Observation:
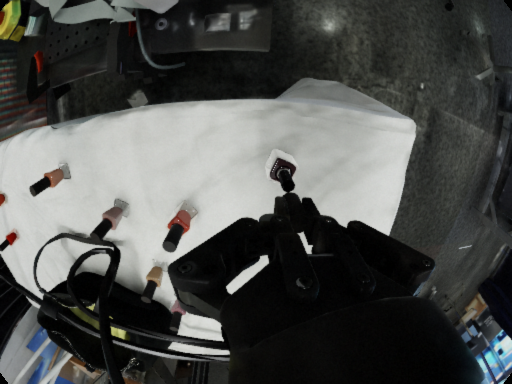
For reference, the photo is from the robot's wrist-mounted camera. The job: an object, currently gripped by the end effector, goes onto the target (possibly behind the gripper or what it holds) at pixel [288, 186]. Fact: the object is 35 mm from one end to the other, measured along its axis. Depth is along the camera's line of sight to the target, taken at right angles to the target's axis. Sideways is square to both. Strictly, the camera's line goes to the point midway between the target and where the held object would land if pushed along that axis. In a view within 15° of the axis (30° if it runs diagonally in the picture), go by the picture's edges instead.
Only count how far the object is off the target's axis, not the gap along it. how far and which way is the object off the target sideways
3.2 mm left
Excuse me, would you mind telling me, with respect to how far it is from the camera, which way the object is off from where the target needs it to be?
Too far from the camera
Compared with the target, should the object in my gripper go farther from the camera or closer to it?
It should go closer to the camera.
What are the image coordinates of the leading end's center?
(289, 201)
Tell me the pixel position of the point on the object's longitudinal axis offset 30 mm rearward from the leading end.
(296, 221)
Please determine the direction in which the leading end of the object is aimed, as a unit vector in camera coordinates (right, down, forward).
[-0.02, -0.44, 0.90]
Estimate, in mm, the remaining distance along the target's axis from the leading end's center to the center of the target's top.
20.9 mm
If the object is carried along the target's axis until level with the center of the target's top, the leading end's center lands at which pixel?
(286, 190)
